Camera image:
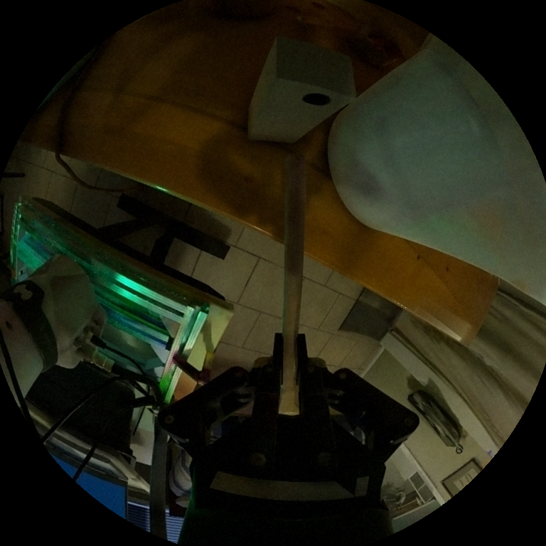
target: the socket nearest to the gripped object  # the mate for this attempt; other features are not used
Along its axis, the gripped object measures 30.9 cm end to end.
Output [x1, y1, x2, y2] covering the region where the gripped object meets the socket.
[220, 90, 360, 230]
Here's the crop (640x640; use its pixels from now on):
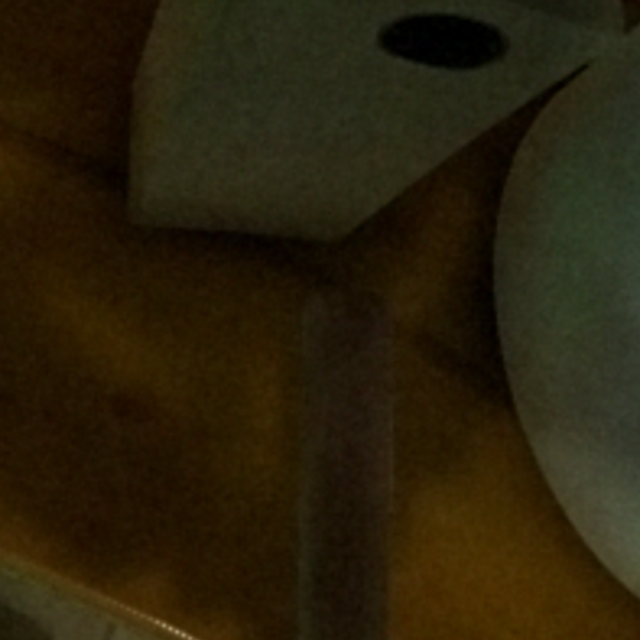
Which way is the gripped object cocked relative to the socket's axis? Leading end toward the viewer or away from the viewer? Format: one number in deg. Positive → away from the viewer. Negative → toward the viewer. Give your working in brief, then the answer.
If it were straight, the gripped object would be seen about 74° from end-on
It's seen about 74° from end-on
Its tail end leans 74 - 74 = 0°
Final answer: 0
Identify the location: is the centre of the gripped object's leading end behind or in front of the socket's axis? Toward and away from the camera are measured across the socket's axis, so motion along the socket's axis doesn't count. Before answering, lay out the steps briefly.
Leading end at (348, 290), socket at (443, 43)
Gap along the axis ≈ 31.5 mm
Pushed straight in, it lands at (347, 88)
Its miss has a component of 47.9 px away from the viewer
Scale that way ≈ 3.44 px/mm
Offset = 47.9 / 3.44 = 13.9 mm
Final answer: behind
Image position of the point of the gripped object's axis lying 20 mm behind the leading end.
(349, 434)
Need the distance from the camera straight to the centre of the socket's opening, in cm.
12.6 cm
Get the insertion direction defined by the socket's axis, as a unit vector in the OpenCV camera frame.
[0.01, -0.95, -0.33]
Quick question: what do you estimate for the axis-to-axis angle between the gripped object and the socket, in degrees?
1
